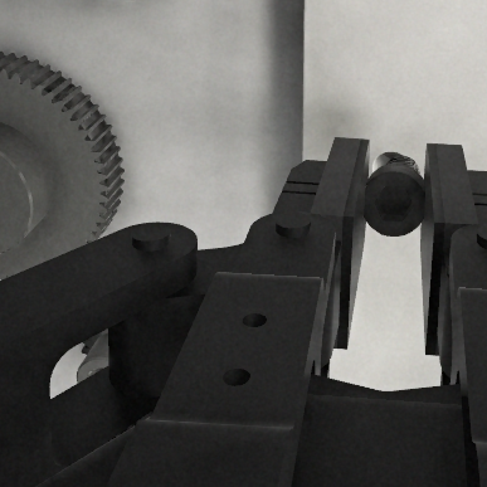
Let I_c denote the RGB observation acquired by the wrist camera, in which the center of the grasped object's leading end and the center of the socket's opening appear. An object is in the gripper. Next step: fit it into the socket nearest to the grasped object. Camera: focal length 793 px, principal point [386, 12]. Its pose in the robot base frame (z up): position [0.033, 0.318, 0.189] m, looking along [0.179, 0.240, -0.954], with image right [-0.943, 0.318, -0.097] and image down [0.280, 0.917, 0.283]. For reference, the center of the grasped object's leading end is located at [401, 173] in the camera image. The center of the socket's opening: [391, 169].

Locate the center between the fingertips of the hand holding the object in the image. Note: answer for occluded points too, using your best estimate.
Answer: [394, 203]
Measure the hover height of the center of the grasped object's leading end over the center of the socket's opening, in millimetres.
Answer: 12.6
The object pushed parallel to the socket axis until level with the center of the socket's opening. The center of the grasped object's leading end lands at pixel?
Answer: [405, 147]
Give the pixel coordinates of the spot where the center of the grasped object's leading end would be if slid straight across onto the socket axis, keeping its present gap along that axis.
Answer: [386, 196]
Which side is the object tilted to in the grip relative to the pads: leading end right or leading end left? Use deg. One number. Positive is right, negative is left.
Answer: +3
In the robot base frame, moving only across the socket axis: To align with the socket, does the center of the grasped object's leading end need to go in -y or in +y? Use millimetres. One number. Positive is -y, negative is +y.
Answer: -4.5
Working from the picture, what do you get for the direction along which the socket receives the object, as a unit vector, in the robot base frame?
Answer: [0.00, 0.00, -1.00]
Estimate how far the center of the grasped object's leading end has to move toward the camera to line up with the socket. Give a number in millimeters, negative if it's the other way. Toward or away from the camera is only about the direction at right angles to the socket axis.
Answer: -6.3
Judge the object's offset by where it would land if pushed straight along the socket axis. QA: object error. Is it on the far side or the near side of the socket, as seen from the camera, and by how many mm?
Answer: Near side, 6.3 mm
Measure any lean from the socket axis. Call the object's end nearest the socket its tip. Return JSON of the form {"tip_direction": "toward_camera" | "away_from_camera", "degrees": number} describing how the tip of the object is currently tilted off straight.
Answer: {"tip_direction": "away_from_camera", "degrees": 16}
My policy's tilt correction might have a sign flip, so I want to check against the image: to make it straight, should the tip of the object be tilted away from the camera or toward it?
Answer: The tip should be tilted toward the camera.
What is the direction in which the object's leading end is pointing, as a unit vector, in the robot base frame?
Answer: [0.11, 0.26, -0.96]
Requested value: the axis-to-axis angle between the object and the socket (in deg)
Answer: 16
